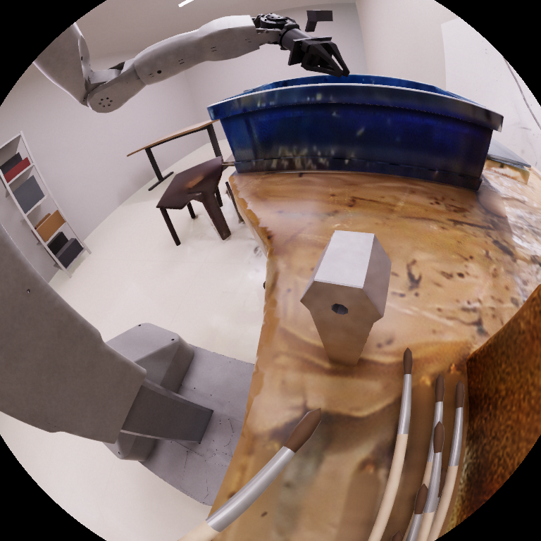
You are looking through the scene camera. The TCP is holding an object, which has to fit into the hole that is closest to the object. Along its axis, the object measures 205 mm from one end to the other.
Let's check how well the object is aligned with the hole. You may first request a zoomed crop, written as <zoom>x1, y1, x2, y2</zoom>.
<zoom>210, 250, 470, 510</zoom>
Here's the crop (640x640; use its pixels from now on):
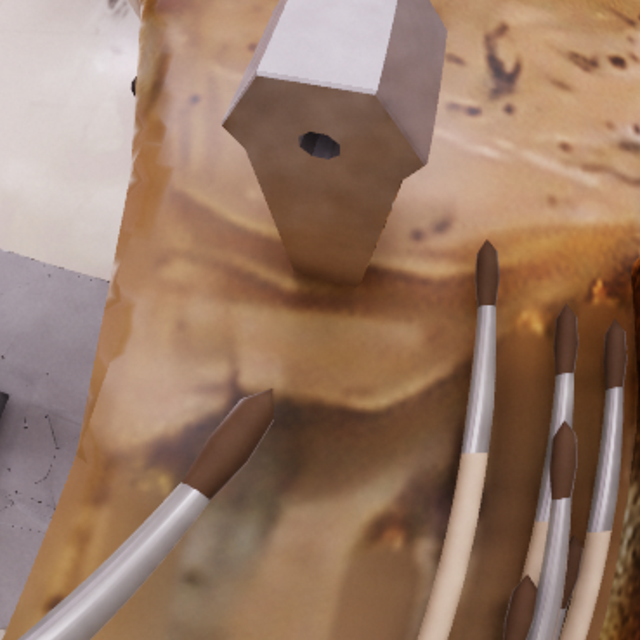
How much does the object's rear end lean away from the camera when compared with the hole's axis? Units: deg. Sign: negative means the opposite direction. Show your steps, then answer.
If it were straight, the object would be seen about 83° from end-on
It's seen about 69° from end-on
Its rear end leans 83 - 69 = 14° toward the camera, so its leading end points away from the camera
Final answer: -14
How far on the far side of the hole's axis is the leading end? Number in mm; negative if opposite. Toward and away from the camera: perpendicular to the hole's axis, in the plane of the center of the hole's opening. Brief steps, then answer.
Leading end at [272, 387], hole at [319, 145]
Gap along the axis ≈ 34.6 mm
Pushed straight in, it lands at [348, 183]
Its miss has a component of 27.9 px away from the camera
Scale that way ≈ 3.27 px/mm
Offset = 27.9 / 3.27 = 8.5 mm
Final answer: 8.5
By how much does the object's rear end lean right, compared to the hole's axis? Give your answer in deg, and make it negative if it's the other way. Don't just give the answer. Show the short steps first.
Leading end at [272, 387]
30 mm back along its center line: [135, 561]
If it were straight, that would be at [176, 574]
The difference has a component of 42.5 px left
At about 7.89 px/mm, that's 42.5 / 7.89 = 5.4 mm
Its rear end leans asin(5.4 / 30) = 10° that way, so its leading end points right
Final answer: -10
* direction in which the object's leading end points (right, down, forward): [0.61, -0.47, 0.63]
